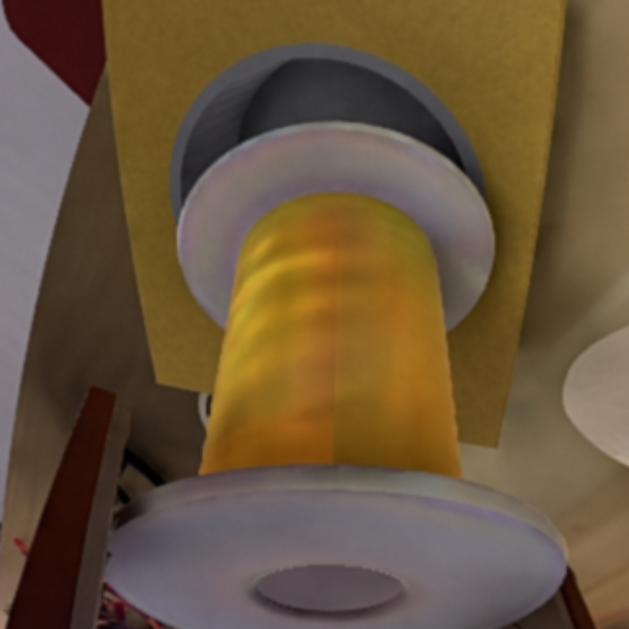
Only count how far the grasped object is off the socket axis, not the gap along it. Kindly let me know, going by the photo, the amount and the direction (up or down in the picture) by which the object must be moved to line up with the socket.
Up, 3 mm
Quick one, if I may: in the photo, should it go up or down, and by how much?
Up, 3 mm
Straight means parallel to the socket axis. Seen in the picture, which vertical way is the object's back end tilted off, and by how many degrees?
Down, 15°
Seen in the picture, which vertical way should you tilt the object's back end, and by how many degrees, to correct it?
Up, 15°
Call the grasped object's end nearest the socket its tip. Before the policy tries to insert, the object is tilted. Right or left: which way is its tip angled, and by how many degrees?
Left, 15 degrees
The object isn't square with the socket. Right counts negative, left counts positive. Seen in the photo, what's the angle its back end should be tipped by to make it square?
15°
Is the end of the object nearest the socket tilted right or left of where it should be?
left
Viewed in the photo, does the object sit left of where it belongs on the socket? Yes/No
No
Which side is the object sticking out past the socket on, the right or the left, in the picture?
right
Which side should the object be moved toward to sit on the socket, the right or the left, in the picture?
left
